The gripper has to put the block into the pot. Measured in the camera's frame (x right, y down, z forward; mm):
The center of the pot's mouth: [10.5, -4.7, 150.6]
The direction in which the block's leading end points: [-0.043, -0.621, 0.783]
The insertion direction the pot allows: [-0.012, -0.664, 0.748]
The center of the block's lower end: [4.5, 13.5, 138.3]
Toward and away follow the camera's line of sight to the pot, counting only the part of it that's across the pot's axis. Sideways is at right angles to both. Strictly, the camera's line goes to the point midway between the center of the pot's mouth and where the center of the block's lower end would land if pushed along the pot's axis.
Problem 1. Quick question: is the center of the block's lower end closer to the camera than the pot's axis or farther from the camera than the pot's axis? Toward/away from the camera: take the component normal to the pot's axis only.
Farther

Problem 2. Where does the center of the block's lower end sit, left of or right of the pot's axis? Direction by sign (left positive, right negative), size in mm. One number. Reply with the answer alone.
6.7

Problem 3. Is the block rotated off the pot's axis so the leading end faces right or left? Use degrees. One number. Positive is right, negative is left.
-2

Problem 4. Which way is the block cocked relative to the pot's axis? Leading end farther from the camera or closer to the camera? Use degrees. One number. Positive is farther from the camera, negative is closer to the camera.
3
